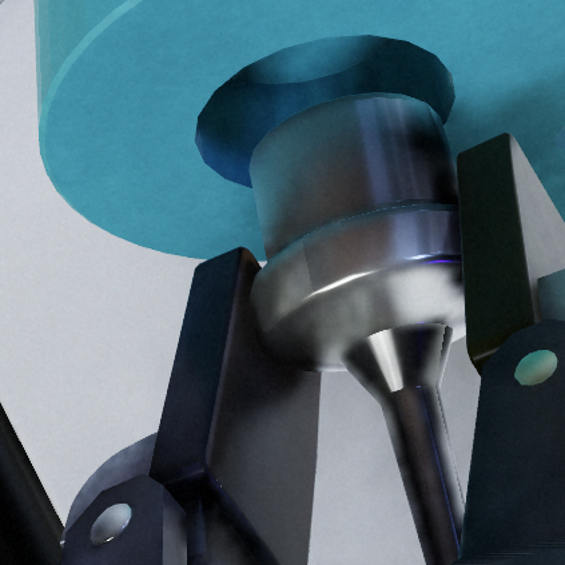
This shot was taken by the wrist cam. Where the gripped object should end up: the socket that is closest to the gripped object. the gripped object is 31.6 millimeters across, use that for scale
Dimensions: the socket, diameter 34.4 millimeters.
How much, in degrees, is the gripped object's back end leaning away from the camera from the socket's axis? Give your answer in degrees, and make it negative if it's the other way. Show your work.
If it were straight, the gripped object would be seen about 58° from end-on
It's seen about 63° from end-on
Its back end leans 63 - 58 = 5° away from the camera, so its leading end points towards the camera
Answer: 5
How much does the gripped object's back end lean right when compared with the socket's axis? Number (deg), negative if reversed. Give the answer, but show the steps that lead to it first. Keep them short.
Leading end at [344, 141]
30 mm back along its center line: [402, 369]
If it were straight, that would be at [397, 361]
The difference has a component of 4.0 px right
At about 8.67 px/mm, that's 4.0 / 8.67 = 0.5 mm
Its back end leans asin(0.5 / 30) = 1° that way, so its leading end points left
Answer: 1
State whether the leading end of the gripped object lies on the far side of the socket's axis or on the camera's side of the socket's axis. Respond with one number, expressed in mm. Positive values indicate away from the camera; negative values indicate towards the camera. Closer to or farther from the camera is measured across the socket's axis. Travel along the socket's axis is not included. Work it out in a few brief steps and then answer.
Leading end at [344, 141], socket at [326, 119]
Gap along the axis ≈ 2.3 mm
Pushed straight in, it lands at [341, 126]
Its miss has a component of 10.6 px away from the camera
Scale that way ≈ 4.21 px/mm
Offset = 10.6 / 4.21 = 2.5 mm
Answer: 2.5
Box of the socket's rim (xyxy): [196, 36, 454, 191]
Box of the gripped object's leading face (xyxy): [247, 88, 439, 188]
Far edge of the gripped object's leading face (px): [353, 182]
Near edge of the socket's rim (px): [308, 40]
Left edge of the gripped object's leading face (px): [248, 165]
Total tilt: 6 degrees
